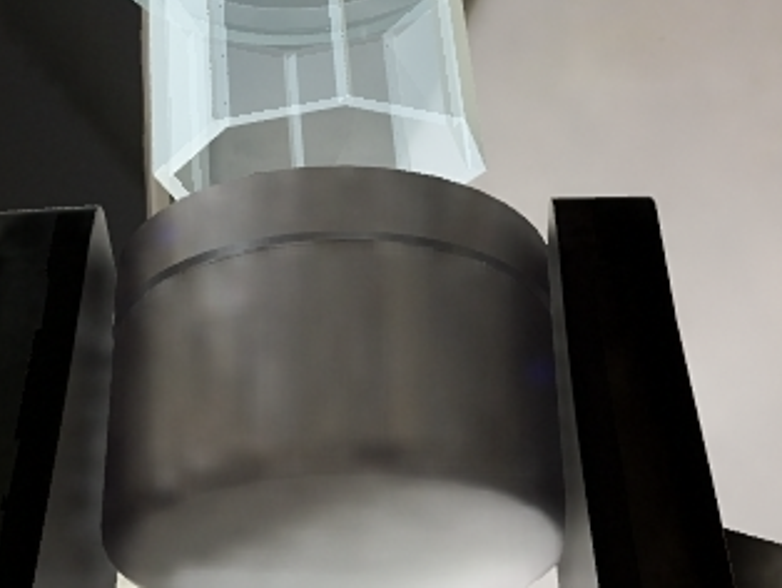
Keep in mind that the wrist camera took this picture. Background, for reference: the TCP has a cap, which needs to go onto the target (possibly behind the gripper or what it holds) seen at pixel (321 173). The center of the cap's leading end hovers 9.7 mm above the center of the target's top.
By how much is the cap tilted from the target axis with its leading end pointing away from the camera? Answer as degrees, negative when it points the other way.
9
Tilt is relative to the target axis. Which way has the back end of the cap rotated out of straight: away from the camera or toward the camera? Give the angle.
Toward the camera, 9°
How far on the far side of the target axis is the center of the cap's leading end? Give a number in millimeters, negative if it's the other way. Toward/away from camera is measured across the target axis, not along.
-3.2
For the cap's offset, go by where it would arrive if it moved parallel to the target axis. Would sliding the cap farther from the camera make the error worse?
No
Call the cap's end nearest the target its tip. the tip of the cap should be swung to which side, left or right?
left
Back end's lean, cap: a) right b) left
b
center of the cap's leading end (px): [334, 278]
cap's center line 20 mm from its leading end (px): [339, 557]
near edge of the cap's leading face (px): [326, 161]
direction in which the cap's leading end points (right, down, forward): [-0.01, -0.78, 0.63]
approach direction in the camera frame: [-0.07, -0.86, 0.51]
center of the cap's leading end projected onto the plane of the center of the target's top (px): [324, 155]
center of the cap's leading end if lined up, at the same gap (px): [331, 293]
